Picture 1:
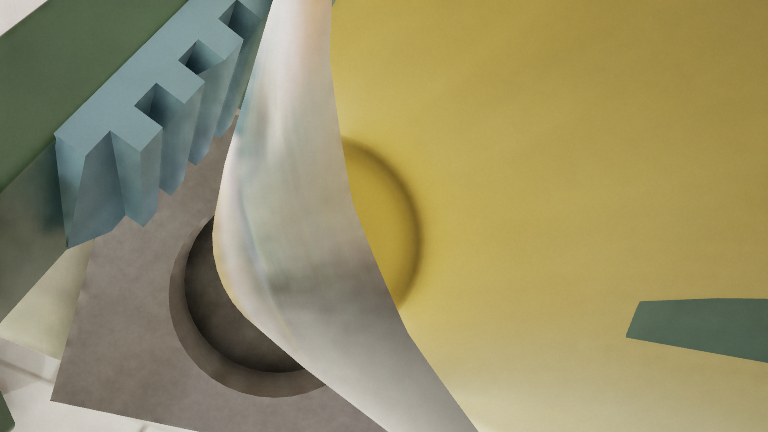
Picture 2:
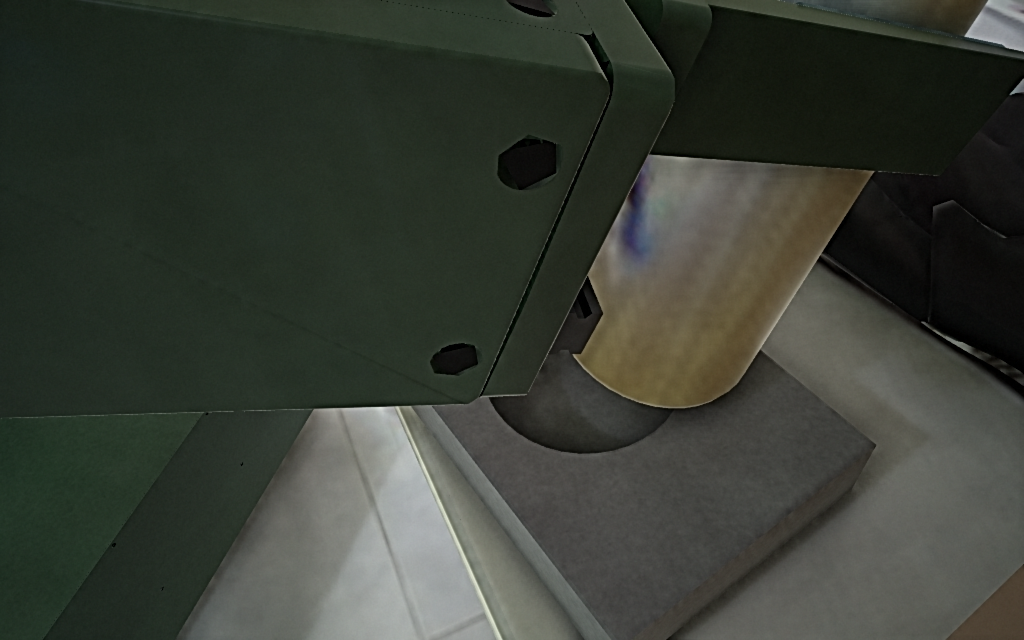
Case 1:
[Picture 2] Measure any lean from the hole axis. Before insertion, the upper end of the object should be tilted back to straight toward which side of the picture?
Left
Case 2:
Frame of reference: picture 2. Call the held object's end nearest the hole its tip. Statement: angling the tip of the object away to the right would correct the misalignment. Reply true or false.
true
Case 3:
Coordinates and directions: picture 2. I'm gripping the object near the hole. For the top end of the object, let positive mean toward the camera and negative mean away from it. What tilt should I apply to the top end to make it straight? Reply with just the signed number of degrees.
2
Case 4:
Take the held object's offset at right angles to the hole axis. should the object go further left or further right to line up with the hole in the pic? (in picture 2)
further left
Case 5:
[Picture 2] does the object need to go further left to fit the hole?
yes
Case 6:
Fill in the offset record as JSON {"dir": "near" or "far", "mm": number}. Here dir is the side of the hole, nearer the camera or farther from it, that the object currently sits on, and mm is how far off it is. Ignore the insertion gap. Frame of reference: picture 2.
{"dir": "far", "mm": 8}
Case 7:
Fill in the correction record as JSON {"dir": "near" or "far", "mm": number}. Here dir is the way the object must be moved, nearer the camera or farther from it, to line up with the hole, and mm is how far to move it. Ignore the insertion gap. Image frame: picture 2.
{"dir": "near", "mm": 8}
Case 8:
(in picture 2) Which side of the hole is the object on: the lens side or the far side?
the far side
